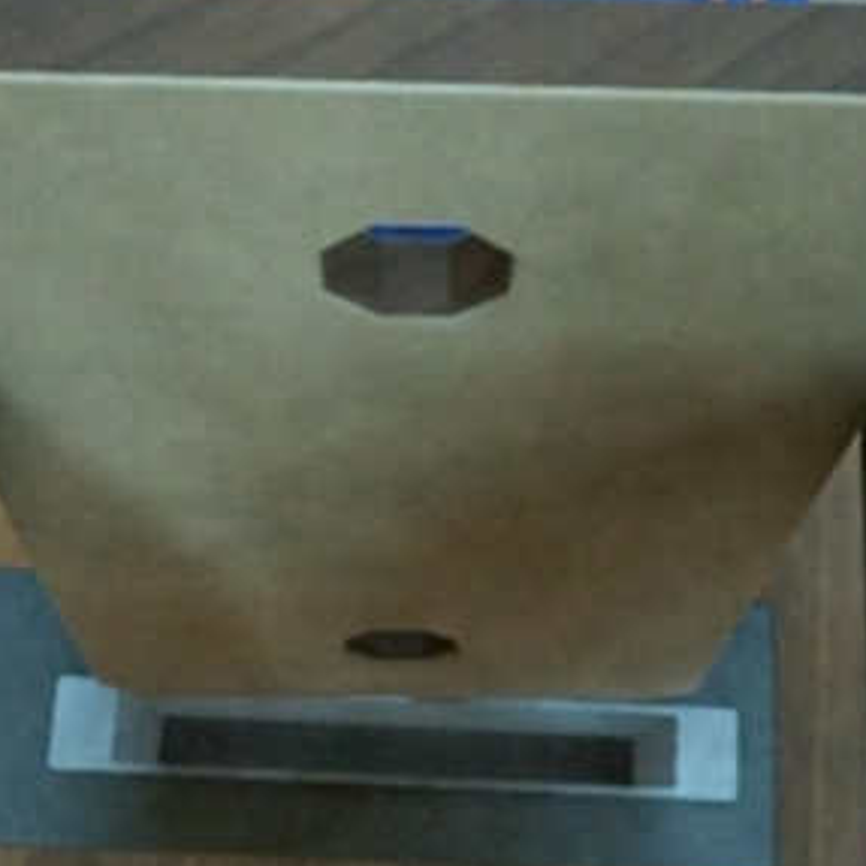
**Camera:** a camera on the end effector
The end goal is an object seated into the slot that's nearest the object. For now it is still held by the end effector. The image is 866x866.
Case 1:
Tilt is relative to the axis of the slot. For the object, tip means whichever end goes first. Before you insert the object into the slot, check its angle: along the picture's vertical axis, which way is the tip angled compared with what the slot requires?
Down
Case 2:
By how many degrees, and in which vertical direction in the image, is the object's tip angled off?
9.7° down
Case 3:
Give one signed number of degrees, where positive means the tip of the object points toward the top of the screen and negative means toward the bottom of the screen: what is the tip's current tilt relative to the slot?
-9.7
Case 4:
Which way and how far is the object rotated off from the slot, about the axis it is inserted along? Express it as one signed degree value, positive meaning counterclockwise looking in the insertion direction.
+2.2°
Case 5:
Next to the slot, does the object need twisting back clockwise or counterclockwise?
clockwise
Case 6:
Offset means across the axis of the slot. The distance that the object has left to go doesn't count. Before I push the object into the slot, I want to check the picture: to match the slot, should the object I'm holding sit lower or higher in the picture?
lower
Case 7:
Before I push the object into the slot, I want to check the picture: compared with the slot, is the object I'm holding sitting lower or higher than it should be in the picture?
higher
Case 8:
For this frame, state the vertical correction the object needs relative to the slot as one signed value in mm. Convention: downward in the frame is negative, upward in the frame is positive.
-6 mm
